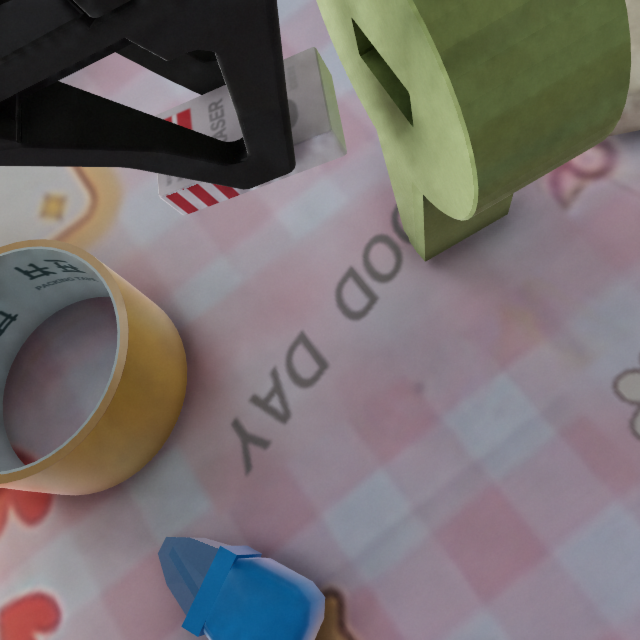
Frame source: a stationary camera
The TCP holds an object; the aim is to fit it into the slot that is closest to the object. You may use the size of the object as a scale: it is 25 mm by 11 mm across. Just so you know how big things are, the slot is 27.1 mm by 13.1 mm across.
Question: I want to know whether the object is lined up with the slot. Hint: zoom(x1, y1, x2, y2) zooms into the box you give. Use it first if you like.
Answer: zoom(120, 0, 450, 330)
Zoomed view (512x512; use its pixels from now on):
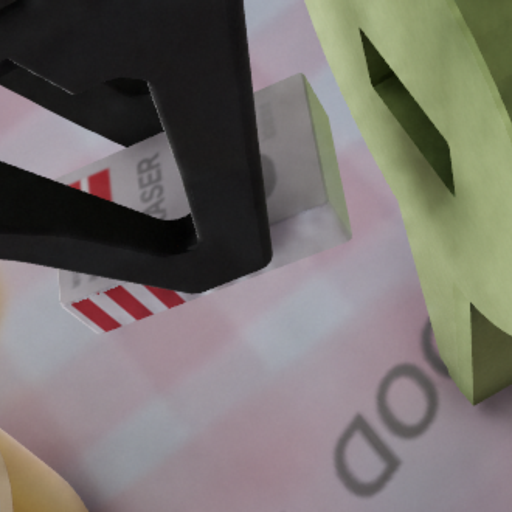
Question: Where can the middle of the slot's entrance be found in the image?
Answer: (407, 112)
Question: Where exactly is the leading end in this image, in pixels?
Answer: (328, 155)
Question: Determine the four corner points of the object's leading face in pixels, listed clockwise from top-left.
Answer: (302, 68), (328, 113), (354, 241), (328, 202)
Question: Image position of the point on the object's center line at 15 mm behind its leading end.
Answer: (240, 190)
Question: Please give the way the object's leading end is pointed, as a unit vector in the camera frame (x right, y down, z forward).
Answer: [0.92, -0.27, -0.30]
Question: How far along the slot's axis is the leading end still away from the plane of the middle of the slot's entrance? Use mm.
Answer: 14 mm
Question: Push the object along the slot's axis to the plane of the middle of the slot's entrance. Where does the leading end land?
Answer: (406, 109)
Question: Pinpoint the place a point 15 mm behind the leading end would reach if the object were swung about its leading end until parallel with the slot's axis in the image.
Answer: (243, 205)
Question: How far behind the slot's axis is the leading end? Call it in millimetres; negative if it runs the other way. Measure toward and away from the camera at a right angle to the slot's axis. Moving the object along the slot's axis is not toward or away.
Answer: -1
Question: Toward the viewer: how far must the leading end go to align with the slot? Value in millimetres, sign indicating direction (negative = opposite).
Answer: -1
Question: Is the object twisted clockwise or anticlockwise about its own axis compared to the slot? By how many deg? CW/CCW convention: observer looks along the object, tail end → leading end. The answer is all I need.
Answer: 2° anticlockwise
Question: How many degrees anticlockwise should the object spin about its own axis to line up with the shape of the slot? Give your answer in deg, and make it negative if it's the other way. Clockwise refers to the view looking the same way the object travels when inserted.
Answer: -2
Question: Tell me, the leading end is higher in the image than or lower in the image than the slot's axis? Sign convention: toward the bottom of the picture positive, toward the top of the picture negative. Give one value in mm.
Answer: 0
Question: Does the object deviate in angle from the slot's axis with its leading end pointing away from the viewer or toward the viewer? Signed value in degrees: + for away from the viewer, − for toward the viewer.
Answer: -20
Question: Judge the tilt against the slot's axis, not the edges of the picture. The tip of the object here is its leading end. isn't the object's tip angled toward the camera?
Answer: yes
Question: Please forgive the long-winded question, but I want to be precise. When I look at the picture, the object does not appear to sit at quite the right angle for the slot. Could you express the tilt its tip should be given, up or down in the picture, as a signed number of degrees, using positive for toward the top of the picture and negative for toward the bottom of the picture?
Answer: +8°
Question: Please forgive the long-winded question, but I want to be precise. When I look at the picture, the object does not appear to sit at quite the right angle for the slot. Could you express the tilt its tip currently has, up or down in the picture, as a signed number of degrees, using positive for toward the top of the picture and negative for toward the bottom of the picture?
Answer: -8°
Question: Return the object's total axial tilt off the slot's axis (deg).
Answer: 21
